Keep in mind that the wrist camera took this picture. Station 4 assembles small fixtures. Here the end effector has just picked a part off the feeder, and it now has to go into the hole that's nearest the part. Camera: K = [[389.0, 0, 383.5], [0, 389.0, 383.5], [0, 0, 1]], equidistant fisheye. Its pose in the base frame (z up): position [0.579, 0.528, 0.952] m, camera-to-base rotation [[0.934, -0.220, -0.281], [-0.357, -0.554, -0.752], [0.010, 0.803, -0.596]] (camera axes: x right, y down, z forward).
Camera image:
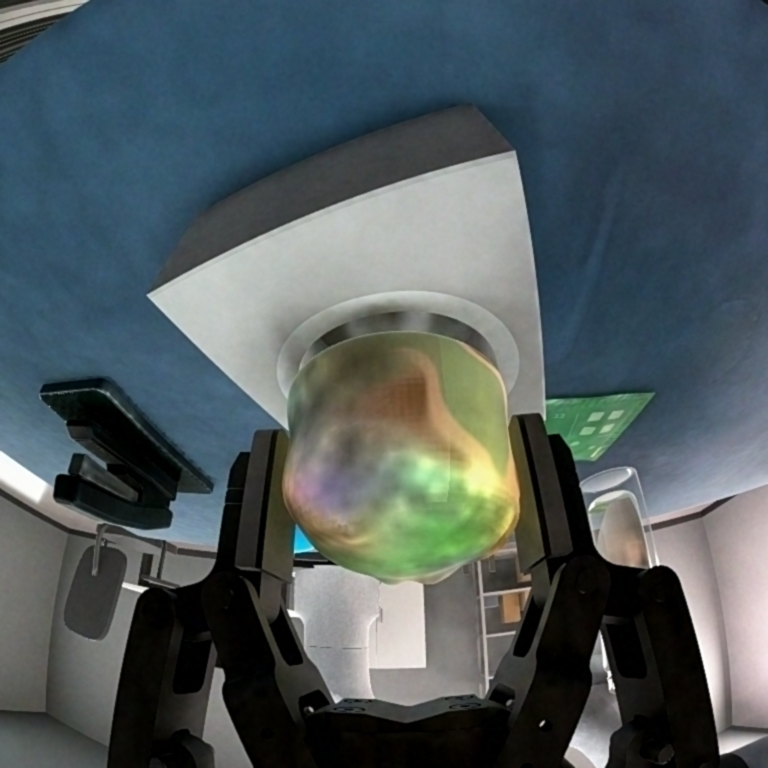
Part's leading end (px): (396, 399)

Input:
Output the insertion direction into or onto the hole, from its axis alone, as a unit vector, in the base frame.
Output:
[0.00, 0.00, -1.00]
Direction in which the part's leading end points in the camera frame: [-0.02, -0.79, 0.61]
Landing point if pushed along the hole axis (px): (395, 374)
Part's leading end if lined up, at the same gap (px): (399, 408)
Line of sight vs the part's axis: 55°

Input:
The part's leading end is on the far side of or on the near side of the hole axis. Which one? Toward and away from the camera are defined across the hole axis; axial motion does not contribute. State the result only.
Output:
Near side

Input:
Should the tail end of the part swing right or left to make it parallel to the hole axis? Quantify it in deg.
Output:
0°
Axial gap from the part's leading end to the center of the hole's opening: 9.3 mm

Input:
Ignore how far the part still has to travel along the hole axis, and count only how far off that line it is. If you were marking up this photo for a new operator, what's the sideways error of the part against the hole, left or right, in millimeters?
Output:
Left, 0.9 mm

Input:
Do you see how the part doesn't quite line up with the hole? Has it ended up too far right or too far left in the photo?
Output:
It's ended up too far left.

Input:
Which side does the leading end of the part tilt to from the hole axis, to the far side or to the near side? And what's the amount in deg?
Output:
Far side, 1°

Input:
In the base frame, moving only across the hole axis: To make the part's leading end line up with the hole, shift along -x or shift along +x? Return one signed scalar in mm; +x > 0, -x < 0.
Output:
-0.5

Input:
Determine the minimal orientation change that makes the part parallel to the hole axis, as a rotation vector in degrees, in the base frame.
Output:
[1, -1, 0]
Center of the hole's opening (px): (398, 383)
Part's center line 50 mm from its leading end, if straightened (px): (401, 575)

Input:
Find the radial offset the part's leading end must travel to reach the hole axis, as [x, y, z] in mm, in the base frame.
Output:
[-0.5, -4.6, 0.0]
